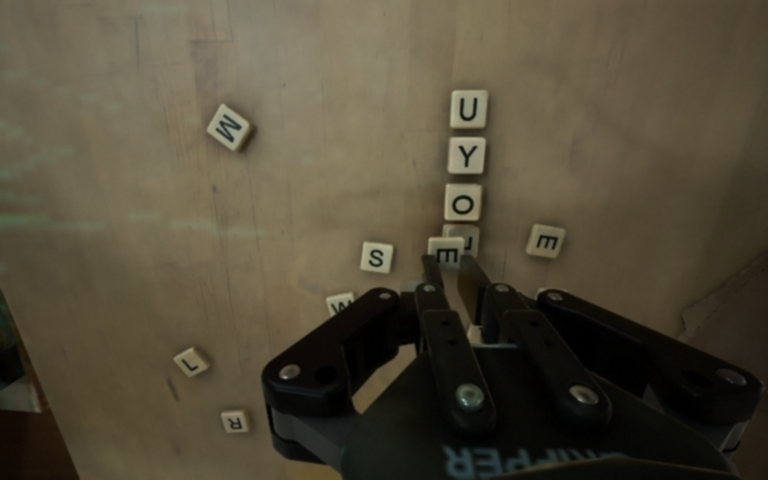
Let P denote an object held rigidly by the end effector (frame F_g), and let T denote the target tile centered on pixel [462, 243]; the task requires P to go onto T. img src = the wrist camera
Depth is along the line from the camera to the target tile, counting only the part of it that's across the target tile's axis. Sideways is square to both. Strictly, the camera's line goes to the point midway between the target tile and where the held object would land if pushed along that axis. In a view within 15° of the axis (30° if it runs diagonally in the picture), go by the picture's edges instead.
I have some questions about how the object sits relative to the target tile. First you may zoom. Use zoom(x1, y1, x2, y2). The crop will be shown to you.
zoom(380, 180, 510, 310)
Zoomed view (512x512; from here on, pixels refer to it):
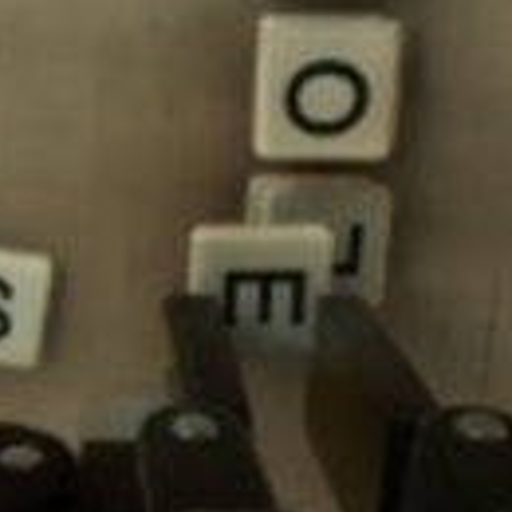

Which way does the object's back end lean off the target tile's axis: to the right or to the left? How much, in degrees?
2 degrees right

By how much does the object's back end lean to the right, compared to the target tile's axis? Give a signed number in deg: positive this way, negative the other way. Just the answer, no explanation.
2

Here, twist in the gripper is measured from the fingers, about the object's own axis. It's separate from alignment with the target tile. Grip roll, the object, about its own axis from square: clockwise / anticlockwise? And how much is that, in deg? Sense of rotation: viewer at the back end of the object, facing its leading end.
1 degree anticlockwise

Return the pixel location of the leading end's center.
[257, 287]

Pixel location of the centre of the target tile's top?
[326, 250]

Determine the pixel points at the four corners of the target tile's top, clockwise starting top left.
[266, 189], [395, 190], [383, 309], [258, 308]

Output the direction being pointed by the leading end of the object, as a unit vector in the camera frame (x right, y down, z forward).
[0.00, -0.29, 0.96]

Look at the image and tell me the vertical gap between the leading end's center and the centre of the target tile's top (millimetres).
14.2

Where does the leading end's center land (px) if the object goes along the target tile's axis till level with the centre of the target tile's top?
[242, 255]
